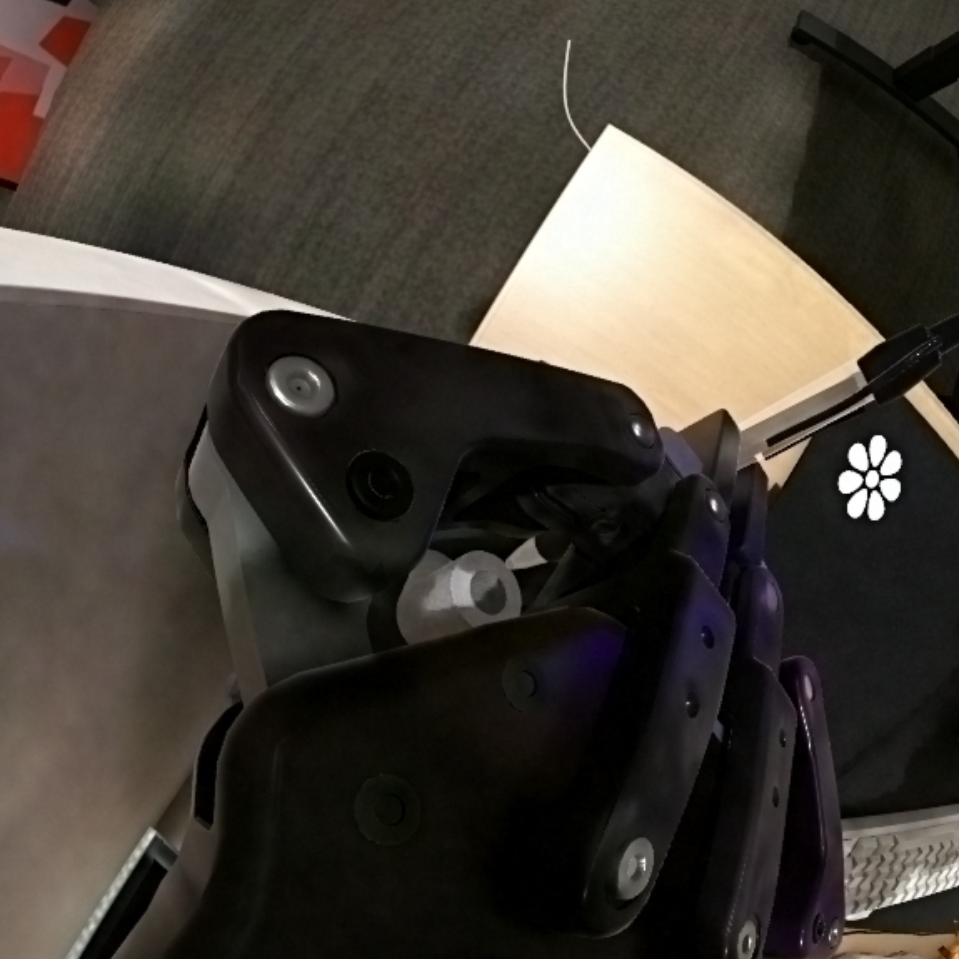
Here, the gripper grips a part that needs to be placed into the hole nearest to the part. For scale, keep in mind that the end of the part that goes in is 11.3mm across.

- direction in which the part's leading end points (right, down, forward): [-0.64, 0.36, 0.68]
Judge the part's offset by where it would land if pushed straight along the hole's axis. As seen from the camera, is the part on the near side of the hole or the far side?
near
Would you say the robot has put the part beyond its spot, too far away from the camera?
No
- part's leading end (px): (509,564)
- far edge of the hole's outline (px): (503,585)
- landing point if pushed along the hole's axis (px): (466,584)
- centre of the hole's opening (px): (488,592)
